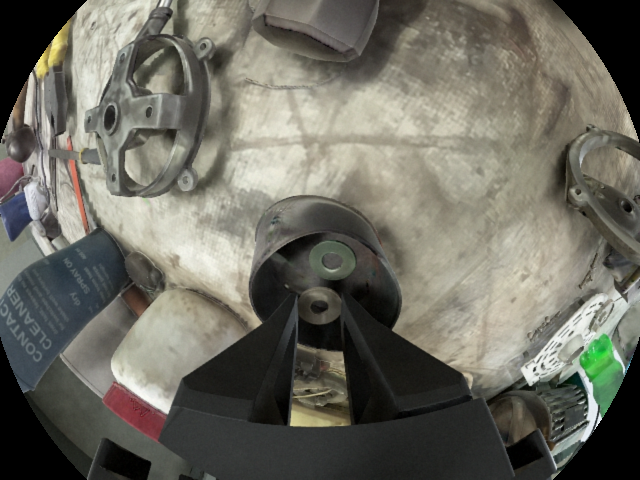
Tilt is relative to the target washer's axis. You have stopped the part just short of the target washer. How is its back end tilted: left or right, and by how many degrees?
Right, 8.4°

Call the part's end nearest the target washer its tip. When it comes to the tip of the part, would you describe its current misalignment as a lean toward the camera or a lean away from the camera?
Away

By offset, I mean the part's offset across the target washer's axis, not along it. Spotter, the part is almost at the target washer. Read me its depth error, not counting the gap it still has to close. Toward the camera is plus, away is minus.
-13.3 mm

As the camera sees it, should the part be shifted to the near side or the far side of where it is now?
the near side

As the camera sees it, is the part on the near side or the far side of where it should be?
the far side

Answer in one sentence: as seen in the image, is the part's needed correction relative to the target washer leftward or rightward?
Its needed correction is rightward.

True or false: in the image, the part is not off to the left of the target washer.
False
